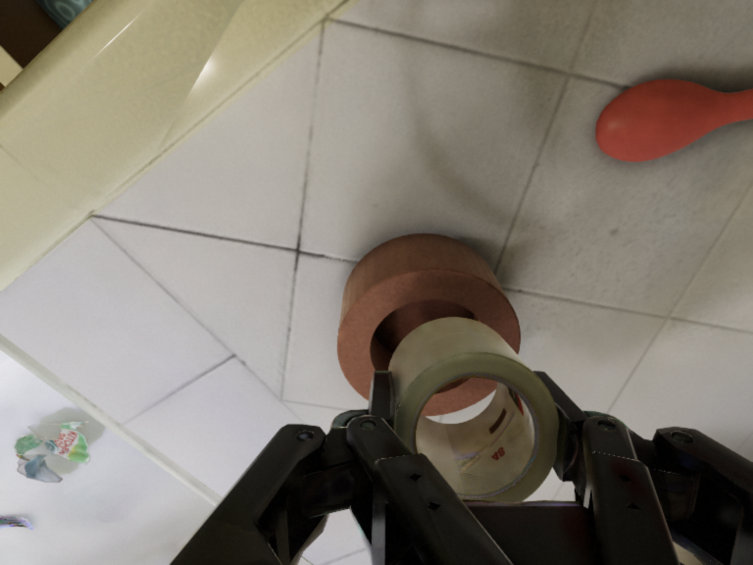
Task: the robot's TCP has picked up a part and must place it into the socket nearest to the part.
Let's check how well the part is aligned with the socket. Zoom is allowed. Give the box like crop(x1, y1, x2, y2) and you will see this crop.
crop(260, 225, 600, 565)
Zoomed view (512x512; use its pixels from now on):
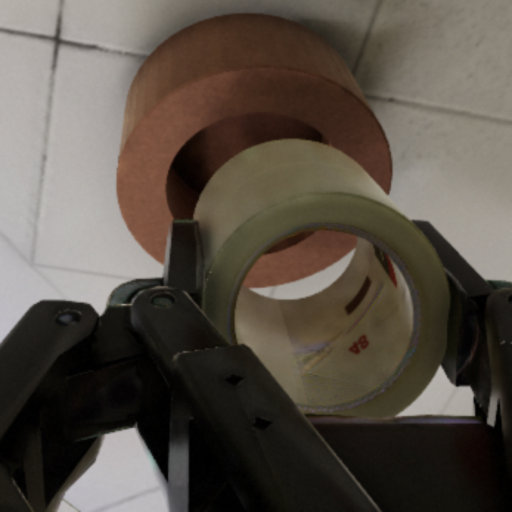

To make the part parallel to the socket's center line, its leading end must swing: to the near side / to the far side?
Near side

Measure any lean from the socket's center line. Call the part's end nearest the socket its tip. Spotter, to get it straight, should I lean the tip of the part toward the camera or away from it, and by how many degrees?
Toward the camera, 20°
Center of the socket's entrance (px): (253, 189)
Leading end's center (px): (289, 234)
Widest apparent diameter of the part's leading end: 196 px
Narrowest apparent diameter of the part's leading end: 185 px
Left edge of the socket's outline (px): (167, 206)
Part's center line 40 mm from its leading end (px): (316, 301)
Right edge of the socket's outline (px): (342, 171)
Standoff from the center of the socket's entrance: 24.2 mm
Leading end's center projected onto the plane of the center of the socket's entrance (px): (276, 183)
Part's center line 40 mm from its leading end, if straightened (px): (318, 350)
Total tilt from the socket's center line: 20°
